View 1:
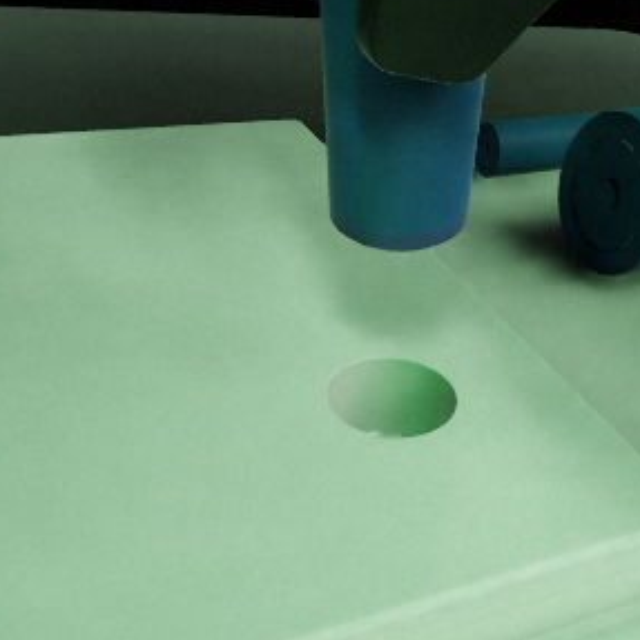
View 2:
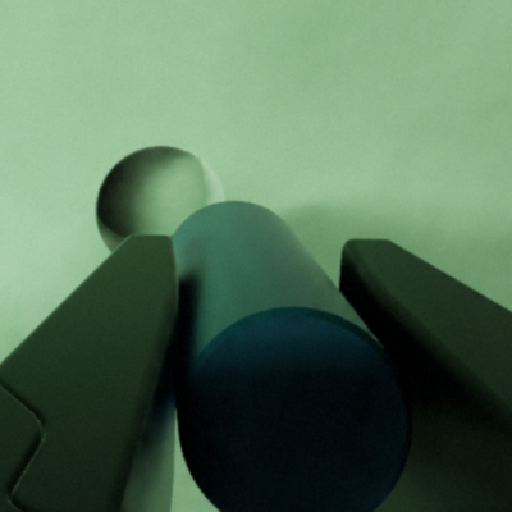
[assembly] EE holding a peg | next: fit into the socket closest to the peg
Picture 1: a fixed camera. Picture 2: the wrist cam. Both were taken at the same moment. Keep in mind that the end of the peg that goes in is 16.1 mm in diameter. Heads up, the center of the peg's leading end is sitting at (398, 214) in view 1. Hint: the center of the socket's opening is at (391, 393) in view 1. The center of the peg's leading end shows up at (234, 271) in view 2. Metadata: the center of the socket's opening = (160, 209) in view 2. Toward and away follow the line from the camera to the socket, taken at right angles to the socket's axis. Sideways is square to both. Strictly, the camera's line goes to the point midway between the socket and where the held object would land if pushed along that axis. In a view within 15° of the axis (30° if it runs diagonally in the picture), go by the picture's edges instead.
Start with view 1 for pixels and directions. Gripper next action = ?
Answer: Tilt the peg's tail end 9 degrees further from the camera, pivoting on its leading end. Shift the peg 1.2 mm to the right and 5.0 mm nearer to the camera. Then push it straight in.
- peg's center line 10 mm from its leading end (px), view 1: (402, 131)
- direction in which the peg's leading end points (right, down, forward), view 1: [-0.01, 0.69, 0.72]
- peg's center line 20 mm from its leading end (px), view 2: (252, 318)
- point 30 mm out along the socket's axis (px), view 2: (201, 285)
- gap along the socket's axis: 22.4 mm
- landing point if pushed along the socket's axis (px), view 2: (198, 217)
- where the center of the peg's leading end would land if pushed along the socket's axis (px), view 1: (384, 370)
